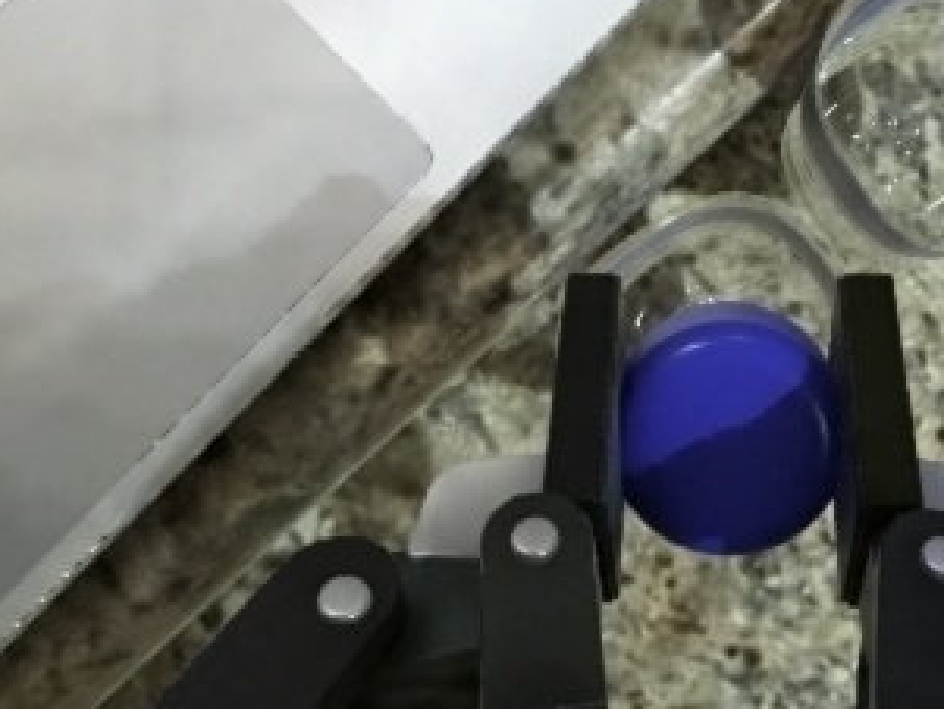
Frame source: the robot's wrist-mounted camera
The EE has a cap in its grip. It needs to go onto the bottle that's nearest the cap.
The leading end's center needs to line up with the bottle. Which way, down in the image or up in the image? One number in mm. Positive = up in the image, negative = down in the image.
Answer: 4.1

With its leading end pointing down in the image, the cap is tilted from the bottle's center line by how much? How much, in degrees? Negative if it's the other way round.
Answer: -7.9

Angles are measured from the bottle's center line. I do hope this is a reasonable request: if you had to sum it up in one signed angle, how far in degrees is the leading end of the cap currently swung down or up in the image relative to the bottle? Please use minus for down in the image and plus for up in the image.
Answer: +7.9°
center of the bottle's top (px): (726, 374)
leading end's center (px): (727, 411)
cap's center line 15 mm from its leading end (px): (728, 438)
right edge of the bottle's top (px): (808, 374)
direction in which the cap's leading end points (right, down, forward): [0.02, -0.18, 0.98]
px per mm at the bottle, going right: 6.3

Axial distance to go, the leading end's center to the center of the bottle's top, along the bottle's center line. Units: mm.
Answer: Can't tell exactly when looking along the axis: about 15 to 35 mm. A side view would settle it.
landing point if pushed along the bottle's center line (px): (725, 399)
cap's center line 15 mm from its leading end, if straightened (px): (729, 422)
